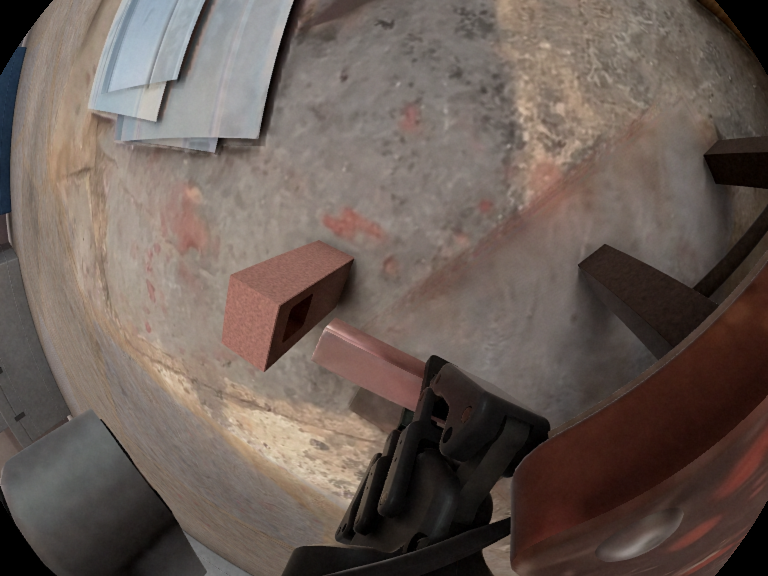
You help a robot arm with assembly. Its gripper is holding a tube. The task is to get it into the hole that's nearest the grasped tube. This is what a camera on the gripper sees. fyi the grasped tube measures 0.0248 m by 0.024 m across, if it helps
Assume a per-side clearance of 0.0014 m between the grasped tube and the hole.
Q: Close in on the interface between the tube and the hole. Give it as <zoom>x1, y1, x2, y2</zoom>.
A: <zoom>210, 240, 440, 470</zoom>
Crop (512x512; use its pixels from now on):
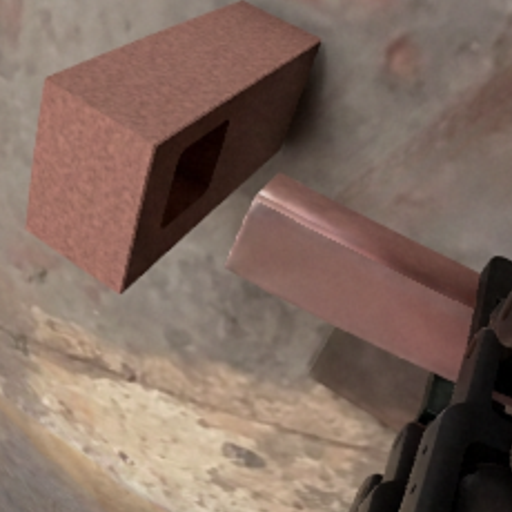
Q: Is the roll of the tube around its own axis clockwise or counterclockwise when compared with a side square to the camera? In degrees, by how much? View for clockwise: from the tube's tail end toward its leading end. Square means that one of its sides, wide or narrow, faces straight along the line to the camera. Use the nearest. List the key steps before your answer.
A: Across its leading end, its midline runs from (237, 253) to (268, 182)
Square to the camera, that would run from (232, 257) to (272, 180)
So it's rolled about 27° counterclockwise
Answer: 27° counterclockwise
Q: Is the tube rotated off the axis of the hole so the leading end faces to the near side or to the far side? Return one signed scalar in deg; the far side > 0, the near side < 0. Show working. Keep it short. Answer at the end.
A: If it were straight, the tube would be seen about 78° from end-on
It's seen about 82° from end-on
Its tail end leans 82 - 78 = 4° to the far side, so its leading end points to the near side
Answer: -4
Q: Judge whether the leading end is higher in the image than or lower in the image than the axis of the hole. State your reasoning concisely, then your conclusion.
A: Leading end at (252, 218), hole at (195, 173)
Gap along the axis ≈ 19.2 mm
Pushed straight in, it lands at (194, 185)
Its miss has a component of 11.4 px toward the bottom of the picture
Scale that way ≈ 3.6 px/mm
Offset = 11.4 / 3.6 = 3.2 mm
Answer: Lower
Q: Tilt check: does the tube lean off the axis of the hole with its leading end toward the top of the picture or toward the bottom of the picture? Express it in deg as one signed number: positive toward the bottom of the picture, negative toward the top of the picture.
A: 1
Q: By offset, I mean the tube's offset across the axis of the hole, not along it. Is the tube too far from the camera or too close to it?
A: Too far from the camera, by 4.3 mm.
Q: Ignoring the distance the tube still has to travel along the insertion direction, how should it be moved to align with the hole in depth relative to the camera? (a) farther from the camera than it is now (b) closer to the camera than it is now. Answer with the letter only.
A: b
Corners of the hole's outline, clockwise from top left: (180, 152), (231, 116), (208, 190), (158, 232)
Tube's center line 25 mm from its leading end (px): (333, 261)
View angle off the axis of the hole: 72°
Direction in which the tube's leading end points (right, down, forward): [-0.89, -0.45, 0.03]
